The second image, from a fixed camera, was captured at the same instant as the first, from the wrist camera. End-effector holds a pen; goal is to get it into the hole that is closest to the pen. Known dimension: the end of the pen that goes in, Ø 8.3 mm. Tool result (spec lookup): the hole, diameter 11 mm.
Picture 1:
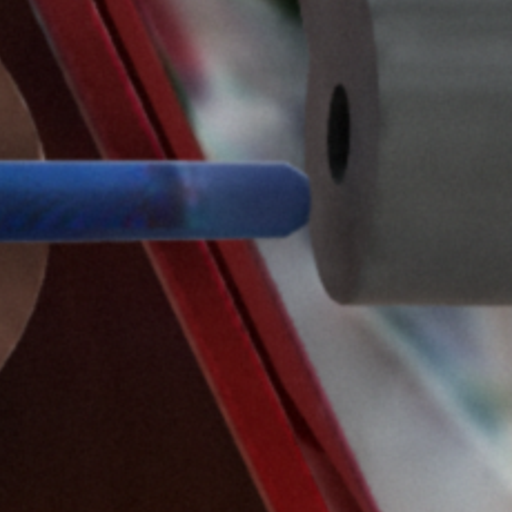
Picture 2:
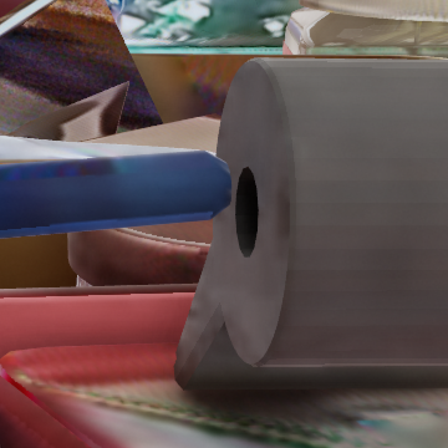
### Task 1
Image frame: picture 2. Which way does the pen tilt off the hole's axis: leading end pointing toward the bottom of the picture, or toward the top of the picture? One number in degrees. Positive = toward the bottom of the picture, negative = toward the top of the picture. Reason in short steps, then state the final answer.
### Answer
Leading end at (226, 183)
20 mm back along its center line: (49, 197)
If it were straight, that would be at (49, 183)
The difference has a component of 14.5 px toward the bottom of the picture
At about 8.99 px/mm, that's 14.5 / 8.99 = 1.6 mm
Its tail end leans asin(1.6 / 20) = 5° that way, so its leading end points toward the top of the picture
So: -5

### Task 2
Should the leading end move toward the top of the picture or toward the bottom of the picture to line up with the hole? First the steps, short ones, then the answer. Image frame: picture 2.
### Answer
Leading end at (226, 183), hole at (246, 212)
Gap along the axis ≈ 4.4 mm
Pushed straight in, it lands at (265, 183)
Its miss has a component of 28.3 px toward the top of the picture
Scale that way ≈ 8.61 px/mm
Offset = 28.3 / 8.61 = 3.3 mm
So: Down

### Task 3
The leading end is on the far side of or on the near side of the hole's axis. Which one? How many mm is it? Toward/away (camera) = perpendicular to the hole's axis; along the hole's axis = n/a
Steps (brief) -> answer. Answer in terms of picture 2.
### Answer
Picture 2: leading end at (226, 183), hole at (246, 212)
Picture 1: leading end at (307, 199), hole at (338, 134)
Let g be the gap along the axis, d the offset away from picture 2's camera, and s the offset downward in picture 2
s ≈ -3.3 mm
In picture 2 it looks 2.2 mm out along the axis: 0.97 g + 0.25 d = 2.2
In picture 1 it looks 6.9 mm across the axis (down is positive): -0.95 d + 0.32 s = 6.9
Solving: g = 4.4 mm, d = -8.4 mm
So: Near side, 8.4 mm

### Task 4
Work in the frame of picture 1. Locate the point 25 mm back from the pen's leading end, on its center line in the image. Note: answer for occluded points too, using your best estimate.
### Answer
(66, 201)

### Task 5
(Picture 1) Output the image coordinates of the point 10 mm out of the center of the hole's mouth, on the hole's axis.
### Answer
(246, 132)

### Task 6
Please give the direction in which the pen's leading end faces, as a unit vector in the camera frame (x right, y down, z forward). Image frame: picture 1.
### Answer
[1.00, -0.01, 0.04]

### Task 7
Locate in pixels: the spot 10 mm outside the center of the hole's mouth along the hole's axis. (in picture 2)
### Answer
(163, 212)

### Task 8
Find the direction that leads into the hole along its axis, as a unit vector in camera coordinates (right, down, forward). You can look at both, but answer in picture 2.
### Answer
[1.00, 0.00, 0.07]

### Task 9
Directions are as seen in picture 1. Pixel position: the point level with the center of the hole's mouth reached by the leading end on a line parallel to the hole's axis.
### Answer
(349, 200)

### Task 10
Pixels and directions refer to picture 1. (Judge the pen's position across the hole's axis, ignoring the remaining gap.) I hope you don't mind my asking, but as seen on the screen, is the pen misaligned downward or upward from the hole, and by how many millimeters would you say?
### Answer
Downward, 7.0 mm

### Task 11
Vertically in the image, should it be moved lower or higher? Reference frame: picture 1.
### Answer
Higher
